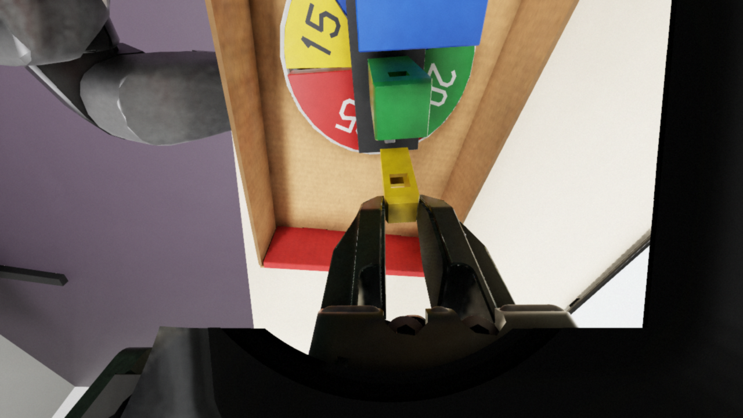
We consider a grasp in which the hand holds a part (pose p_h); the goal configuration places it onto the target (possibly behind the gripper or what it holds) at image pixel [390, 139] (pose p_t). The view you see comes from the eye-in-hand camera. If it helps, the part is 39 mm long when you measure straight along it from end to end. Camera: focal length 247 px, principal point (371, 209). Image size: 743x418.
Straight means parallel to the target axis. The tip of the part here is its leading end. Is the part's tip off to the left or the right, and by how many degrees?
The right, 2°
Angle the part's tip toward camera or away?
away
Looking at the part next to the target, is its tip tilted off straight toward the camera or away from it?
Its tip is tilted off toward the camera.
